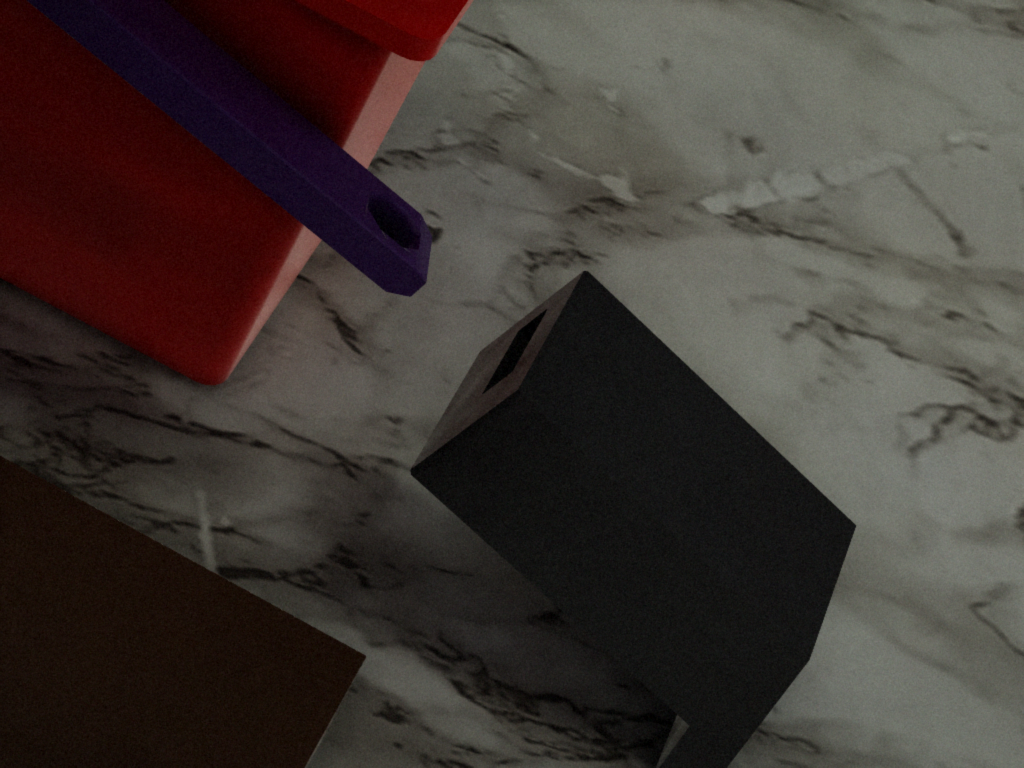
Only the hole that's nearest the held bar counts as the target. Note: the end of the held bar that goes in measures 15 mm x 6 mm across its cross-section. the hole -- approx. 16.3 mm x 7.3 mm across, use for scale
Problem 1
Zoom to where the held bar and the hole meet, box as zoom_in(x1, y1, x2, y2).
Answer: zoom_in(60, 0, 640, 580)
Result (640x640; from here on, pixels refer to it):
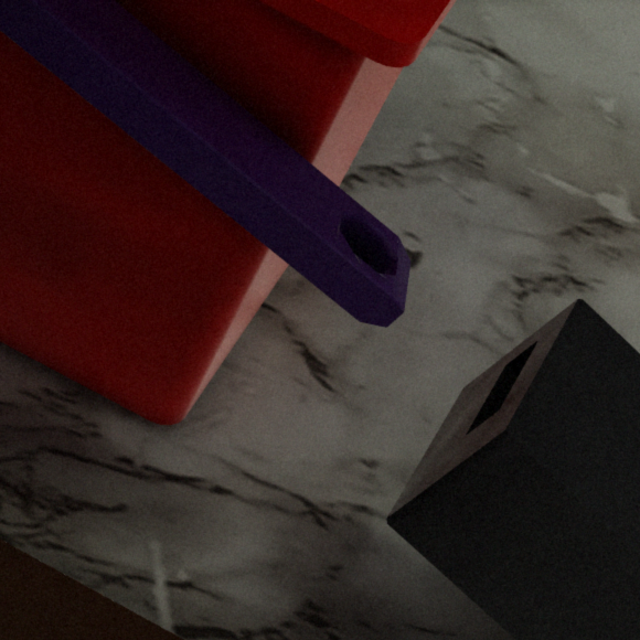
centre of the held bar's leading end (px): (399, 295)
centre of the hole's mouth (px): (502, 387)
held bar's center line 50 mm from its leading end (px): (98, 48)
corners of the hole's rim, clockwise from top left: (505, 365), (539, 339), (499, 410), (464, 436)
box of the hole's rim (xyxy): [464, 339, 539, 436]
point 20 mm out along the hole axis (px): (393, 285)
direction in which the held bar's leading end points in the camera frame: [0.72, 0.59, 0.36]
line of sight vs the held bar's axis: 73°
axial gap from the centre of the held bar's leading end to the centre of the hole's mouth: 19.2 mm
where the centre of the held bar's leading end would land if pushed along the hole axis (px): (505, 393)
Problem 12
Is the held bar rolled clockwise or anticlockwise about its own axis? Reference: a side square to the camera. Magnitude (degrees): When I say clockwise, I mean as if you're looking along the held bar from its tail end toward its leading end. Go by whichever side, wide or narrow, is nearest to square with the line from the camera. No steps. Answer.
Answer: clockwise, 26°
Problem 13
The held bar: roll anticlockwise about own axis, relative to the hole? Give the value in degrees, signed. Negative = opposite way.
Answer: 15
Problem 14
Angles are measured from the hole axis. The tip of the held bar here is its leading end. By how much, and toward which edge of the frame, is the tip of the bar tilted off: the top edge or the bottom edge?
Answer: 3° toward the top edge
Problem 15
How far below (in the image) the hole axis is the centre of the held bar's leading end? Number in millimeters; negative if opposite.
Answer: 0.4
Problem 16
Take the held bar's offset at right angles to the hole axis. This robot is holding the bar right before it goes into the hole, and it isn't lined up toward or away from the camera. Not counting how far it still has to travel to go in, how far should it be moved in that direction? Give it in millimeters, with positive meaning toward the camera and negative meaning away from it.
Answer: -4.4 mm
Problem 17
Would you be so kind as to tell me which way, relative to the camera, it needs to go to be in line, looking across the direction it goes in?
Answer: Away from the camera
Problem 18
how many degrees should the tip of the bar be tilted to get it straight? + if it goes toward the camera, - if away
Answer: +9°
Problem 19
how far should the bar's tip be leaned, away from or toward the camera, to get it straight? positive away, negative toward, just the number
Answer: -9°
